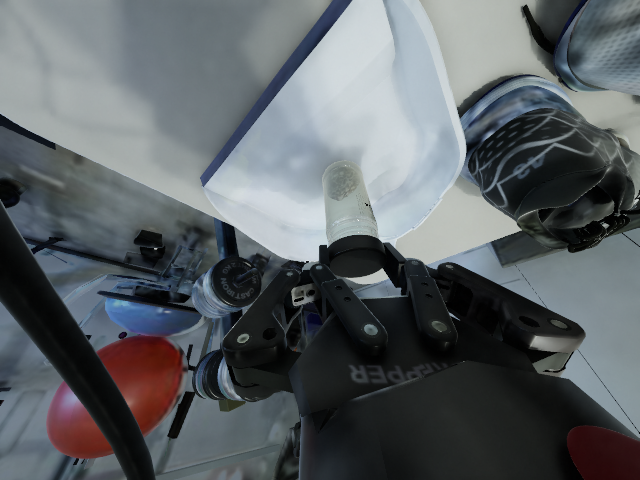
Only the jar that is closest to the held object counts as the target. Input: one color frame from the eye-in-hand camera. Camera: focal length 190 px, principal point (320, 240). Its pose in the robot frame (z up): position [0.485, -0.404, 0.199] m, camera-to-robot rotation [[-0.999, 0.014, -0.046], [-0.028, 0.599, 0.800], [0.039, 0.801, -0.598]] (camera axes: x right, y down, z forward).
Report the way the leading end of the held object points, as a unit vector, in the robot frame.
[-0.01, 0.00, -1.00]
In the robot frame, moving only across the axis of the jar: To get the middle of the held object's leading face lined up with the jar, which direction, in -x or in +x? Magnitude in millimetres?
-x, 0.8 mm
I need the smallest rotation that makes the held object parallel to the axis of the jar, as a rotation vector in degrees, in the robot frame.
[0, -1, 0]
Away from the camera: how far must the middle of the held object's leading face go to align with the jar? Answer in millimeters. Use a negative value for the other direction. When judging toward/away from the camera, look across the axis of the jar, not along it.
0.8
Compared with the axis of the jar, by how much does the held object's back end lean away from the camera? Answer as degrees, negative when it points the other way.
0
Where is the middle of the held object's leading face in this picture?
(354, 252)
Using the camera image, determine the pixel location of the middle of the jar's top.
(354, 247)
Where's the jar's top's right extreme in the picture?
(379, 243)
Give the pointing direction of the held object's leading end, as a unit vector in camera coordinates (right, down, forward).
[-0.03, -0.80, 0.60]
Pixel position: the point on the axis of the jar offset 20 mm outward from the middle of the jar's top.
(357, 267)
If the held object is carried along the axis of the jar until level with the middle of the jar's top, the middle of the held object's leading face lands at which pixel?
(353, 246)
